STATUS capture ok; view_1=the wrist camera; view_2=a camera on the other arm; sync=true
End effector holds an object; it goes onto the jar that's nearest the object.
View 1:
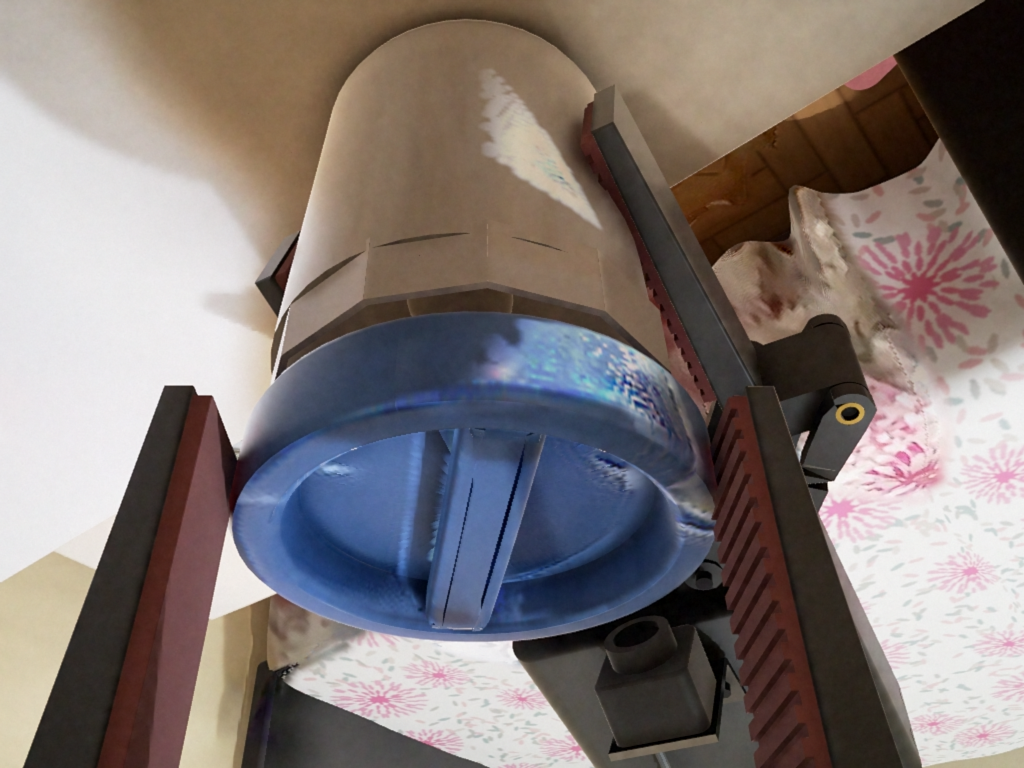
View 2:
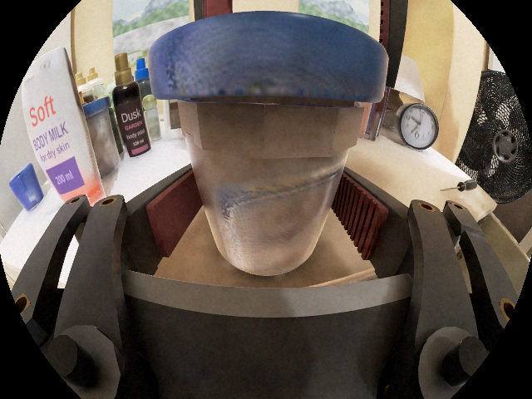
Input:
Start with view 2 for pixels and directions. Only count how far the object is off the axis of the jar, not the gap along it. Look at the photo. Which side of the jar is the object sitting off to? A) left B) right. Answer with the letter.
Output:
A
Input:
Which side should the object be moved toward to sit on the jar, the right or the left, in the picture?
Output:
right
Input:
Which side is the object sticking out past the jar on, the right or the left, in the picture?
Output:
left
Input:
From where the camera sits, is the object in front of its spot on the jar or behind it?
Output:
in front
